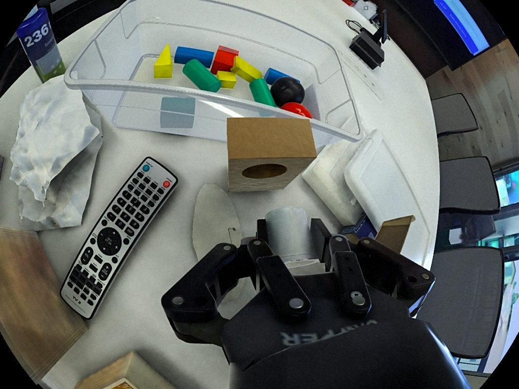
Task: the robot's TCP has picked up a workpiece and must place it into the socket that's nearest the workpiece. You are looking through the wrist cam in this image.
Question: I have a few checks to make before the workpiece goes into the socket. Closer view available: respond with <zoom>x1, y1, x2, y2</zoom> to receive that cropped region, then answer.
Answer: <zoom>200, 140, 370, 310</zoom>
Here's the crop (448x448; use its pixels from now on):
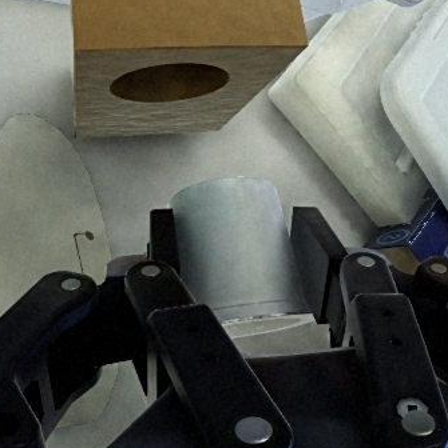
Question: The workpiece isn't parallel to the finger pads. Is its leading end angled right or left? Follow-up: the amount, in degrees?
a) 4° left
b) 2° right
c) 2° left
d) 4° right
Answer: a
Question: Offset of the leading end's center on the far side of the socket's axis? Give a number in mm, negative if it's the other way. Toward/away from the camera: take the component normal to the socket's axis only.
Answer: -1.9
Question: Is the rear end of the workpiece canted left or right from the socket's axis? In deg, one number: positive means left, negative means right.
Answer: -2
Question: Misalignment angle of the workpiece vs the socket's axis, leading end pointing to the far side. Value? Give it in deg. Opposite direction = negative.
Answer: 15
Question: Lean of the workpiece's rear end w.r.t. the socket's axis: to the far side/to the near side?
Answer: near side
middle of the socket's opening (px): [169, 84]
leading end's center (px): [221, 197]
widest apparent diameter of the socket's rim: 121 px
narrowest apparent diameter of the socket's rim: 37 px
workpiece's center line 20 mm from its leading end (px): [229, 255]
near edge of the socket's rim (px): [165, 64]
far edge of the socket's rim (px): [173, 101]
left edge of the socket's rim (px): [110, 91]
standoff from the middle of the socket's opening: 41.9 mm
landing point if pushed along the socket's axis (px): [207, 78]
